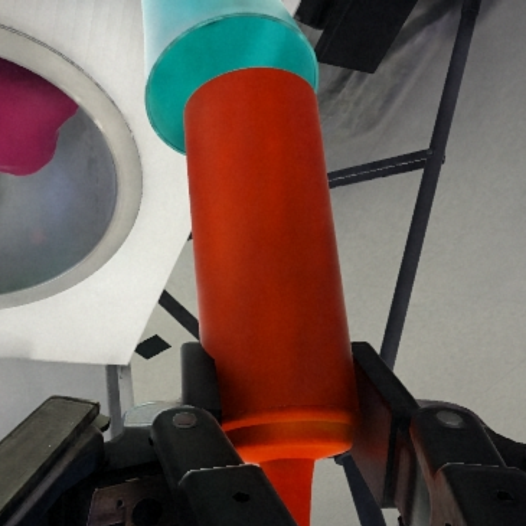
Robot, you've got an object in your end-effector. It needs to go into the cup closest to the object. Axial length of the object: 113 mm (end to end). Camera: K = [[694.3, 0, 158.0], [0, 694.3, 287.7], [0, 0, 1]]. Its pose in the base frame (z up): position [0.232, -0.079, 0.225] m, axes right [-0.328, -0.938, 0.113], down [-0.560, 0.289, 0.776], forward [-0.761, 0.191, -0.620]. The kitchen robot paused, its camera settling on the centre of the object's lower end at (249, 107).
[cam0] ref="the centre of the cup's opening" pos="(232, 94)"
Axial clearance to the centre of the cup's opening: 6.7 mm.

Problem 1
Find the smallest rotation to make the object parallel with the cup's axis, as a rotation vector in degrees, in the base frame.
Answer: [10, 15, 0]
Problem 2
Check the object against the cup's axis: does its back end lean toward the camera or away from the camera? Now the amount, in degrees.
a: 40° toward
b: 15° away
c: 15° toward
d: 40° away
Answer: b
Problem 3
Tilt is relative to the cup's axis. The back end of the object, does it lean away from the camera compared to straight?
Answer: Yes
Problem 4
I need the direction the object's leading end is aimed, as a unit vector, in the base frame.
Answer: [0.26, -0.16, -0.95]
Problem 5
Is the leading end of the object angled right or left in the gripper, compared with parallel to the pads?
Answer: Left
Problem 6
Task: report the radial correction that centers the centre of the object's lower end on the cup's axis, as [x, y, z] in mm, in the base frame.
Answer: [0.8, 3.3, 0.0]
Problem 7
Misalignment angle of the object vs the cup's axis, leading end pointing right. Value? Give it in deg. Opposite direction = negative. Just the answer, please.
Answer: 9
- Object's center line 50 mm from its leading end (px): (266, 279)
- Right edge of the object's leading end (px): (316, 93)
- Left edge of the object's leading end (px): (185, 120)
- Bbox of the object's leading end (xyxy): [183, 64, 316, 144]
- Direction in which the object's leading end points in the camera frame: [-0.04, -0.93, 0.36]
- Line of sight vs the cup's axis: 38°
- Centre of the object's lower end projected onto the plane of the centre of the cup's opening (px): (244, 92)
